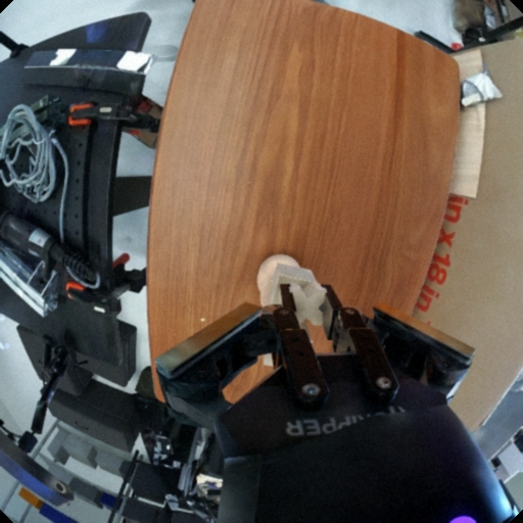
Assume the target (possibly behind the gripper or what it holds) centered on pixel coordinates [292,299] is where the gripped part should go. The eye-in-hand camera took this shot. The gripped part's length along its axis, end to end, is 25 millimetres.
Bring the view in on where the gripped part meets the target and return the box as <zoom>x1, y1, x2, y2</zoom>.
<zoom>280, 240, 400, 360</zoom>
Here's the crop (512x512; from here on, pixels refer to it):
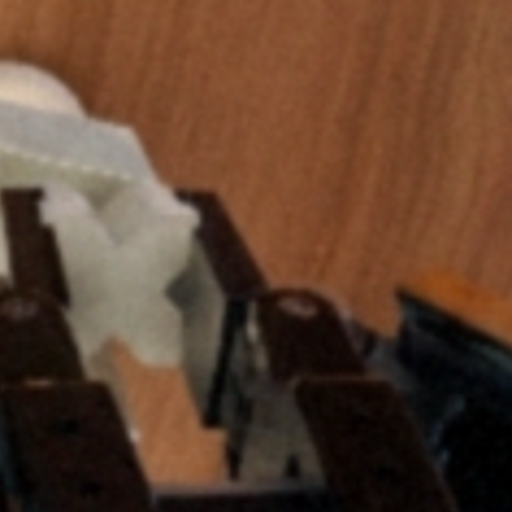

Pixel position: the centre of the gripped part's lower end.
(93, 252)

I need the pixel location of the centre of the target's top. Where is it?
(55, 256)

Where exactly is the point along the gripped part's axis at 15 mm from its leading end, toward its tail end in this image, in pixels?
(107, 274)

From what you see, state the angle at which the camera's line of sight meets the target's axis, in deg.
27.5

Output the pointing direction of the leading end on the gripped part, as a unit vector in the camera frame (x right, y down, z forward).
[0.01, -0.09, 1.00]

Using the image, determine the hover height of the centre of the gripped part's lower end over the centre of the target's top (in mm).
4.0

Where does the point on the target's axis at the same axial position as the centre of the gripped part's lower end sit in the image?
(57, 266)

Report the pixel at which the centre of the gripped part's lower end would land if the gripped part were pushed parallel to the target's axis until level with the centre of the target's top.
(90, 241)

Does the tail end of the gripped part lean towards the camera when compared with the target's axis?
Yes

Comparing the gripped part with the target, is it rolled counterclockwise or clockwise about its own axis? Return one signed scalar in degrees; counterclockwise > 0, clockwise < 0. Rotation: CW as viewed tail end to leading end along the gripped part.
+11.1

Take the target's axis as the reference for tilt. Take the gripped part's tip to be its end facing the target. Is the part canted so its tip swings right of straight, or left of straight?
Left

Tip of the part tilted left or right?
Left

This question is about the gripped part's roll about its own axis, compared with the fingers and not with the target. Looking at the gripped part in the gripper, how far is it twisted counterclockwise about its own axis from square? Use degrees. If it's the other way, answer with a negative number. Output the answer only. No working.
-0.2
